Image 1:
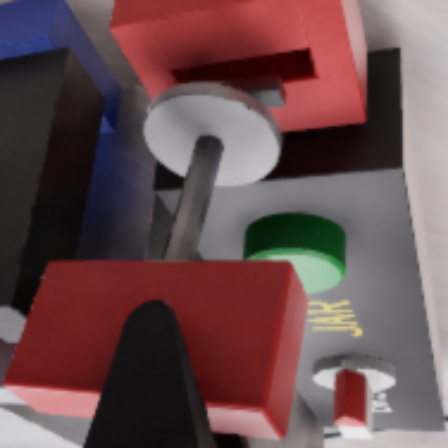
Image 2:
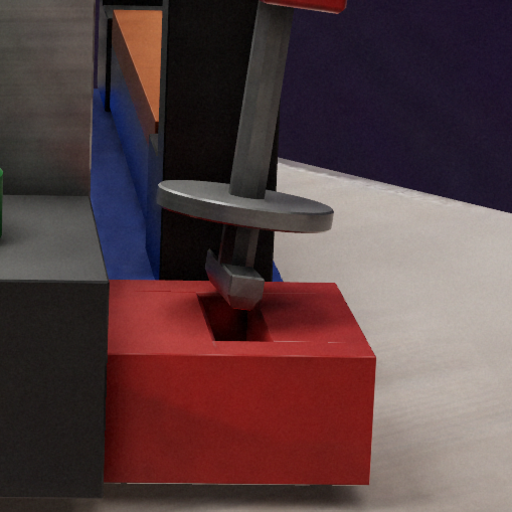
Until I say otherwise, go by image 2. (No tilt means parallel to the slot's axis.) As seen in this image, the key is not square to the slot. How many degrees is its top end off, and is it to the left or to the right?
6 degrees, to the right

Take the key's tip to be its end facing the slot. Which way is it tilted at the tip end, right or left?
left

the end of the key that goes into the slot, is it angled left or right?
left

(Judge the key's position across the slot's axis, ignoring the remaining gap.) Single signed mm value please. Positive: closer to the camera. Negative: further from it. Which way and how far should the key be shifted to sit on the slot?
3.3

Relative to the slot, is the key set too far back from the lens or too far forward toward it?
Too far back from the lens, 3.3 mm.

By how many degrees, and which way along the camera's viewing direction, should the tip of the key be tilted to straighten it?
6° away from the camera

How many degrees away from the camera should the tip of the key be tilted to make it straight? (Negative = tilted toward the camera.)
6°

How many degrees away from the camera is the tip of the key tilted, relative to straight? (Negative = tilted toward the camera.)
-6°
